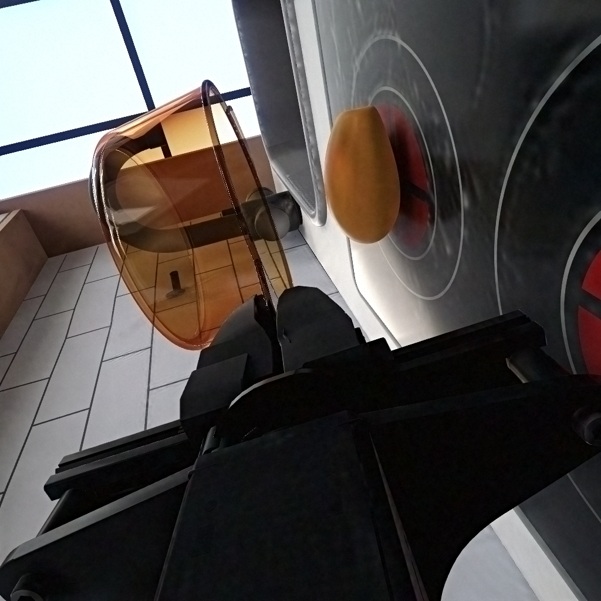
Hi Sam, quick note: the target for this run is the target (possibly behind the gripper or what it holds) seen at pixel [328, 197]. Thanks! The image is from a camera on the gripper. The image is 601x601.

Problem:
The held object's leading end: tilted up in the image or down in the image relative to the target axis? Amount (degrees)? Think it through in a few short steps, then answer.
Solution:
Leading end at (259, 210)
30 mm back along its center line: (178, 239)
If it were straight, that would be at (173, 233)
The difference has a component of 7.0 px down in the image
At about 3.01 px/mm, that's 7.0 / 3.01 = 2.3 mm
Its rear end leans asin(2.3 / 30) = 4° that way, so its leading end points up in the image
Final answer: 4° up
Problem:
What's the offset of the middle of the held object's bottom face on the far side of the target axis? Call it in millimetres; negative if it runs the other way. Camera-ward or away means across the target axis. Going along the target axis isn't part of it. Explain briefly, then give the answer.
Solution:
Leading end at (259, 210), target at (328, 197)
Gap along the axis ≈ 25.0 mm
Pushed straight on, it lands at (329, 191)
Its miss has a component of 2.1 px closer to the camera
Scale that way ≈ 0.64 px/mm
Offset = 2.1 / 0.64 = 3.3 mm
Final answer: -3.3
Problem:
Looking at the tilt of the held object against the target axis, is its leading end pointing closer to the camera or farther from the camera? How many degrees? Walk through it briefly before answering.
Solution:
If it were straight, the held object would be seen about 86° from end-on
It's seen about 96° from end-on
Its rear end leans 96 - 86 = 10° farther from the camera, so its leading end points closer to the camera
Final answer: 10° closer
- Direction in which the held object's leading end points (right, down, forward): [0.94, -0.32, -0.08]
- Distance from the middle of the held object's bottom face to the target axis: 3.9 mm
